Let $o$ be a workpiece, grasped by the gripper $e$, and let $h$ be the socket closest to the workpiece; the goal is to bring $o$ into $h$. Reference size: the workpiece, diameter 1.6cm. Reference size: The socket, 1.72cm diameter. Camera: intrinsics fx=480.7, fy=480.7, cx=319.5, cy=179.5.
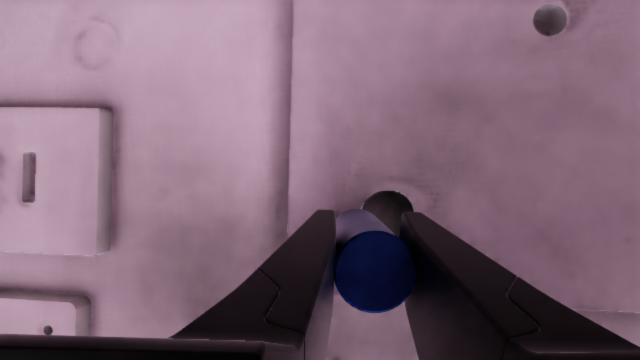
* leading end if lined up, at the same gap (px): (388, 220)
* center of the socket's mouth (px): (388, 219)
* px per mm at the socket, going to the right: 3.4
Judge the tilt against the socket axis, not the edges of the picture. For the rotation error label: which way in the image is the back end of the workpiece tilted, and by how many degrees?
Right, 7°
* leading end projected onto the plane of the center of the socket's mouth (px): (356, 234)
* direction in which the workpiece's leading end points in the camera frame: [0.00, -0.03, 1.00]
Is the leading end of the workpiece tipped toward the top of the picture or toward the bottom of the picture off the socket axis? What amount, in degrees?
up, 1°
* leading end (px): (356, 235)
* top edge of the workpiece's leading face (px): (356, 208)
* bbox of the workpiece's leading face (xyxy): [329, 208, 383, 262]
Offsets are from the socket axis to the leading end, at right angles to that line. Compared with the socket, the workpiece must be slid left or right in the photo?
Right
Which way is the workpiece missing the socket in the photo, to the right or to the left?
It's missing it to the left.
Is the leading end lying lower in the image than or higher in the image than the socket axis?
lower
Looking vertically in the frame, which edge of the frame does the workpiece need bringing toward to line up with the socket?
The top edge
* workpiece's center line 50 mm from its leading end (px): (375, 272)
